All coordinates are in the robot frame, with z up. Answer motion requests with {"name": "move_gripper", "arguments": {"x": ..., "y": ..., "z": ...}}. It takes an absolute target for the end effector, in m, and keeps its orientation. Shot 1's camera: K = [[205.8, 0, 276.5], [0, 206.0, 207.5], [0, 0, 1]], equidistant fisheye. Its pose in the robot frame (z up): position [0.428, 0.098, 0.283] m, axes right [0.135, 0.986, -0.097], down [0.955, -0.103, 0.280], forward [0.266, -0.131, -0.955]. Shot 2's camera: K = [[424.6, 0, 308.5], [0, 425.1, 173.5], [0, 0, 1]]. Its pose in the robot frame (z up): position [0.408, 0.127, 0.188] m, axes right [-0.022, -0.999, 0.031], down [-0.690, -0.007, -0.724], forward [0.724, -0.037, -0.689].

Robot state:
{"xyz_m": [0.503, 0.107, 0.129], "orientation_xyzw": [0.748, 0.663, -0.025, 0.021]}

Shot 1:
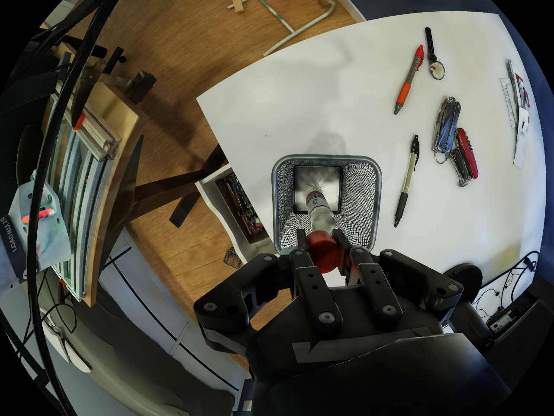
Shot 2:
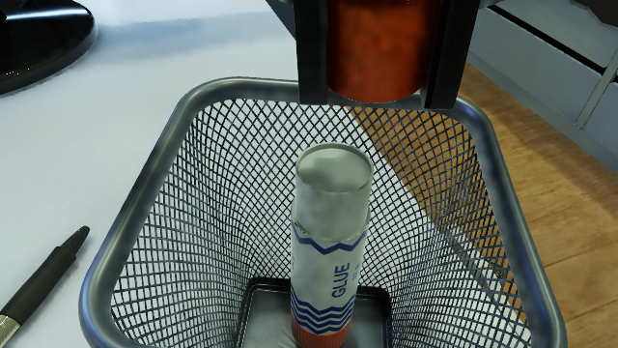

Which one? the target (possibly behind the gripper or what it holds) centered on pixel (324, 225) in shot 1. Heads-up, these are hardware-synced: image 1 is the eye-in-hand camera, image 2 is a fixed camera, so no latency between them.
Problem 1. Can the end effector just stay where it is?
{"name": "move_gripper", "arguments": {"x": 0.503, "y": 0.107, "z": 0.129}}
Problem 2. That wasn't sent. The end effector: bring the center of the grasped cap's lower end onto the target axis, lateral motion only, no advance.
{"name": "move_gripper", "arguments": {"x": 0.498, "y": 0.115, "z": 0.129}}
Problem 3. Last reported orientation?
[0.748, 0.663, -0.025, 0.021]
